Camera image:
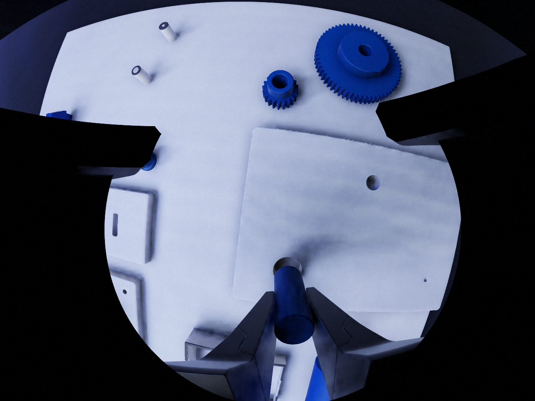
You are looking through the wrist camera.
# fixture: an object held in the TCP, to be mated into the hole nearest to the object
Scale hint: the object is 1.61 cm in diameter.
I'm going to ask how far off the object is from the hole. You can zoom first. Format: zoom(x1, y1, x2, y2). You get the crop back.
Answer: zoom(220, 230, 340, 350)
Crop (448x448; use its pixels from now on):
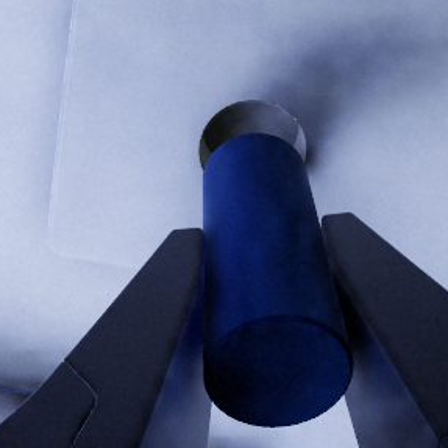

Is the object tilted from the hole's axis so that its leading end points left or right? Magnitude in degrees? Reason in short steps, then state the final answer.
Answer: Leading end at x=254, y=178
30 mm back along its center line: x=267, y=283
If it were straight, that would be at x=261, y=260
The difference has a component of 4.0 px right
At about 8.08 px/mm, that's 4.0 / 8.08 = 0.5 mm
Its tail end leans asin(0.5 / 30) = 1° that way, so its leading end points left
Final answer: 1° left

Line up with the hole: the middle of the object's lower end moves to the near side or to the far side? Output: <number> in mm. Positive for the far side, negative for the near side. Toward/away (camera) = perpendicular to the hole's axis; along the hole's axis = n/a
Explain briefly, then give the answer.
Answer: Leading end at x=254, y=178, hole at x=252, y=151
Gap along the axis ≈ 4.4 mm
Pushed straight in, it lands at x=253, y=169
Its miss has a component of 18.4 px to the far side
Scale that way ≈ 5.87 px/mm
Offset = 18.4 / 5.87 = 3.1 mm
Final answer: -3.1

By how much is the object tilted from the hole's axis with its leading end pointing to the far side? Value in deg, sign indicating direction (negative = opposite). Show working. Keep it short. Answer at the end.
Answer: Leading end at x=254, y=178
30 mm back along its center line: x=267, y=283
If it were straight, that would be at x=261, y=260
The difference has a component of 23.2 px to the far side
At about 7.04 px/mm, that's 23.2 / 7.04 = 3.3 mm
Its tail end leans asin(3.3 / 30) = 6° that way, so its leading end points to the near side
Final answer: -6

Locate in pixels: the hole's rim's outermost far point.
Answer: x=256, y=199

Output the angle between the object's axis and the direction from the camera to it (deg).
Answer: 27

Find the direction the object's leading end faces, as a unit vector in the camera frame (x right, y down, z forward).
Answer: [0.02, -0.14, 0.99]

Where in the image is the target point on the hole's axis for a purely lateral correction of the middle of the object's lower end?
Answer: x=253, y=160
